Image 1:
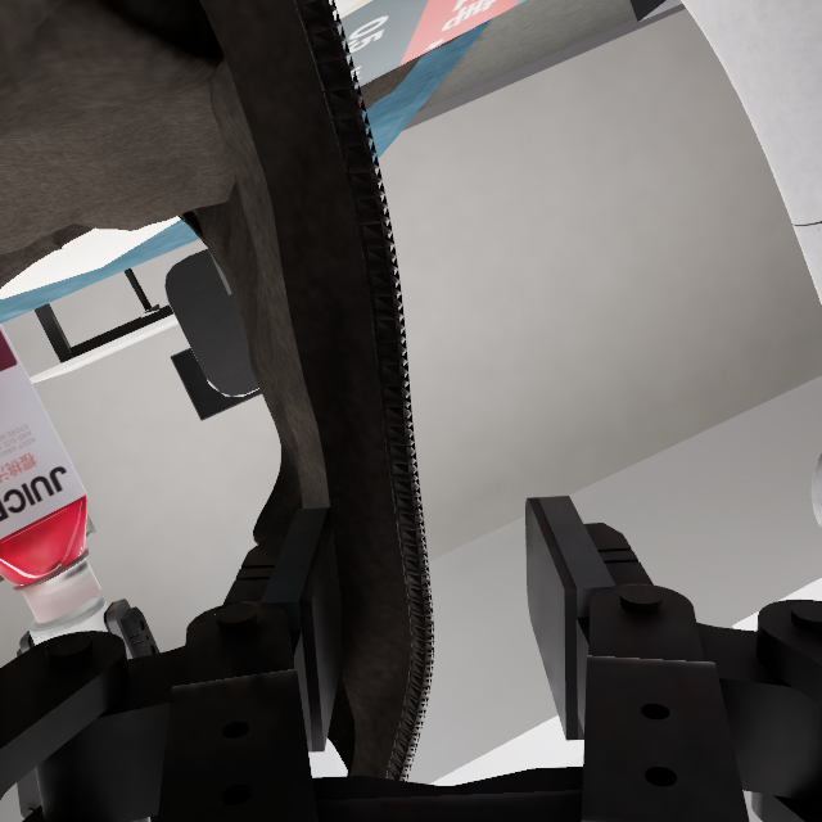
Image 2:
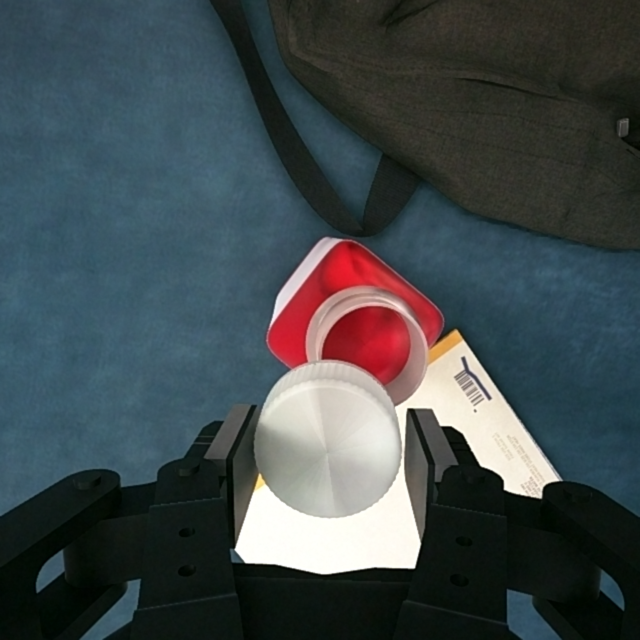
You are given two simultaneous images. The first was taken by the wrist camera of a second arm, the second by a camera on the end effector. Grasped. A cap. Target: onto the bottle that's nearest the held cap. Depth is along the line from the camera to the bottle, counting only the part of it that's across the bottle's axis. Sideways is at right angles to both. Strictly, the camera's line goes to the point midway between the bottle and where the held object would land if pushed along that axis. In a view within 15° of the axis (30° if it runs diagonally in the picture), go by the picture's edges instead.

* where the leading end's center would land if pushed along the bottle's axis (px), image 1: (60, 601)
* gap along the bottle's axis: 6 mm
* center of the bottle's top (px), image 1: (69, 605)
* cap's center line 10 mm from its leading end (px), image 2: (328, 439)

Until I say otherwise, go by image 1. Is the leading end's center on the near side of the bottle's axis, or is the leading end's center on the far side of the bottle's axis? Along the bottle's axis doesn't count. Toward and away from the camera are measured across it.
far side

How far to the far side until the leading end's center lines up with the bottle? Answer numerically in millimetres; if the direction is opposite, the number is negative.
-23
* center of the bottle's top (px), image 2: (373, 358)
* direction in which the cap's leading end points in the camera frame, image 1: [-0.31, -0.93, -0.21]

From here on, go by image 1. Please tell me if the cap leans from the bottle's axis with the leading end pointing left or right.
right

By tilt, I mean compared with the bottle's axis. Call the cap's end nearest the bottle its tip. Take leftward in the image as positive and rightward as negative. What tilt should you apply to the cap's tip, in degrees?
4°
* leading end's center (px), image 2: (329, 425)
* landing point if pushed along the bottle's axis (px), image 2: (328, 418)
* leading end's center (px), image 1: (66, 610)
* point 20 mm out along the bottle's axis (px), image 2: (385, 375)

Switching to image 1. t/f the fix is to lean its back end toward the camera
true
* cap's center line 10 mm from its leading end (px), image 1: (73, 627)

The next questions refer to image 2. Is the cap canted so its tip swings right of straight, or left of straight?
Right

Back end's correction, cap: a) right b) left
a
